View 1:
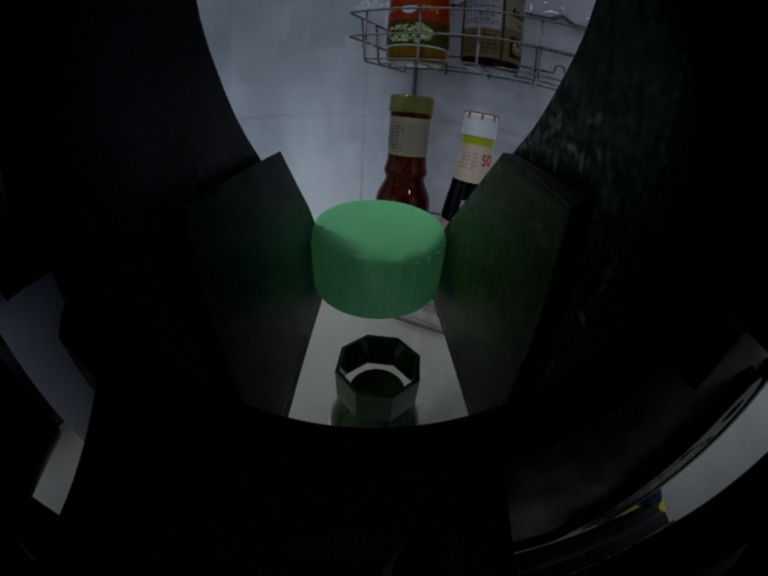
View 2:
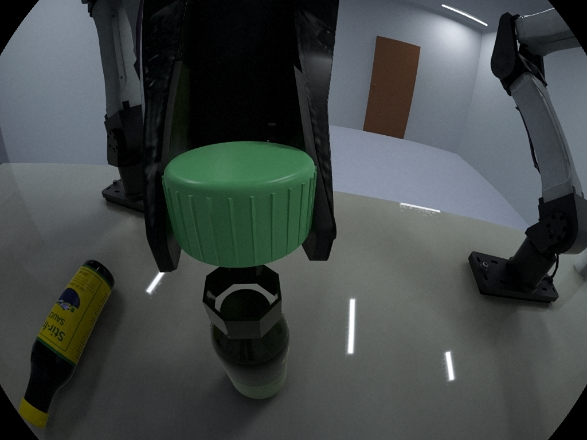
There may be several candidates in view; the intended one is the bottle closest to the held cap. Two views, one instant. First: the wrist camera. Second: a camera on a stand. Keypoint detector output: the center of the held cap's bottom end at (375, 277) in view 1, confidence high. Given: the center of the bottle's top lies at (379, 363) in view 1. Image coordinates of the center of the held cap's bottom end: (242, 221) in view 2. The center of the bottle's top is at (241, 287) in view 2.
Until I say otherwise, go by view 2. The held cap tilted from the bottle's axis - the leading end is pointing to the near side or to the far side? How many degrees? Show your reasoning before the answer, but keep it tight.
Leading end at (242, 221)
10 mm back along its center line: (239, 187)
If it were straight, that would be at (239, 188)
The difference has a component of 1.4 px to the far side
At about 1.92 px/mm, that's 1.4 / 1.92 = 0.7 mm
Its tail end leans asin(0.7 / 10) = 4° that way, so its leading end points to the near side
Answer: 4° to the near side
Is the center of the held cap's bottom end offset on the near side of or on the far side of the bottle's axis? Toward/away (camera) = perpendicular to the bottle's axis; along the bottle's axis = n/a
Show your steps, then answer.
View 2: leading end at (242, 221), bottle at (241, 287)
View 1: leading end at (375, 277), bottle at (379, 363)
Let g be the gap along the axis, d the offset away from view 2's camera, and s the offset to the right in view 2
s ≈ 2.6 mm
In view 2 it looks 17.4 mm out along the axis: 0.61 g + 0.79 d - 0.02 s = 17.4
In view 1 it looks 25.0 mm out along the axis: 0.68 g - 0.74 d - 0.05 s = 25.0
Solving: g = 33.1 mm, d = -3.5 mm
Answer: near side
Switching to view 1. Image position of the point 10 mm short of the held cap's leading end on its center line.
(377, 248)
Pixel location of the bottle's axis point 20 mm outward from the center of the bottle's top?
(382, 320)
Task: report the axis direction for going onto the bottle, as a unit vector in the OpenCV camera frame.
[-0.06, 0.83, 0.55]
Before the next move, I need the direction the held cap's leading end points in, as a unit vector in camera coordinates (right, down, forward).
[-0.06, 0.79, 0.61]
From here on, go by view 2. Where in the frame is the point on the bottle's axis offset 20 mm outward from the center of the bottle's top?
(236, 249)
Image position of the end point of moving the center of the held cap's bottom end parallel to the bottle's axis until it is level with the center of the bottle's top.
(249, 294)
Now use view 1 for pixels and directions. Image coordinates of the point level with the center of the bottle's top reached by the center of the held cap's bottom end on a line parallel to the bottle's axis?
(371, 355)
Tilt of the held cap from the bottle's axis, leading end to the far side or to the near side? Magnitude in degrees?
4° to the far side
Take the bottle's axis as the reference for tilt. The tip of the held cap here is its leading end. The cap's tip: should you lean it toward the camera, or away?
toward
